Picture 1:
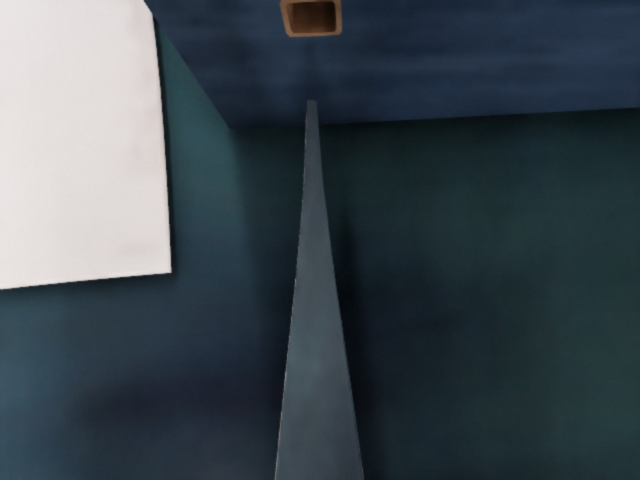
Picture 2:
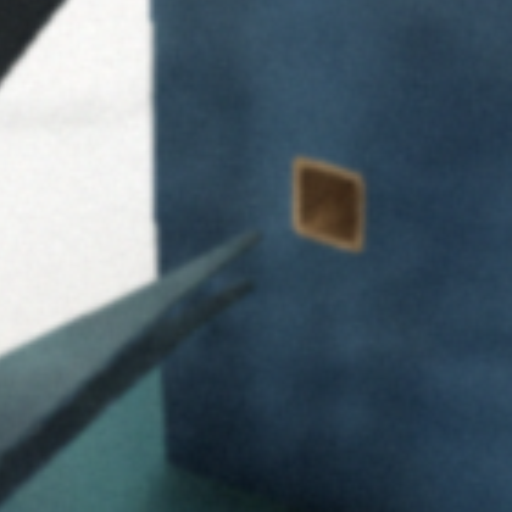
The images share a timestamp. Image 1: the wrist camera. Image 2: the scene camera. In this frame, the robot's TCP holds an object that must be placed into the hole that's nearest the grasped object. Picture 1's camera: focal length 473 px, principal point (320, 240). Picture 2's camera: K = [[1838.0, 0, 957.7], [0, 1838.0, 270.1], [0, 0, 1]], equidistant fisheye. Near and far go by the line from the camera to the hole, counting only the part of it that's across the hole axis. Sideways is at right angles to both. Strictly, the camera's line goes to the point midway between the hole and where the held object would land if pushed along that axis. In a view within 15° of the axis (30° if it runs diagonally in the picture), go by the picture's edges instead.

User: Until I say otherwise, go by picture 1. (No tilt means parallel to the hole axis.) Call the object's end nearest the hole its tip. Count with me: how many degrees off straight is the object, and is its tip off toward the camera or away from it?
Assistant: 5 degrees, away from the camera.

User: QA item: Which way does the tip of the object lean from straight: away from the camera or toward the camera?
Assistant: The tip leans 5° away from the camera.

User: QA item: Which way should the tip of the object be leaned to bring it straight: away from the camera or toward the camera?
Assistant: The tip should be leaned 5° toward the camera.

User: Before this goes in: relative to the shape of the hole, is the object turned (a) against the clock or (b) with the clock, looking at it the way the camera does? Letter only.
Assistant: b

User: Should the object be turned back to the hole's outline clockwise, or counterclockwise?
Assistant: counterclockwise
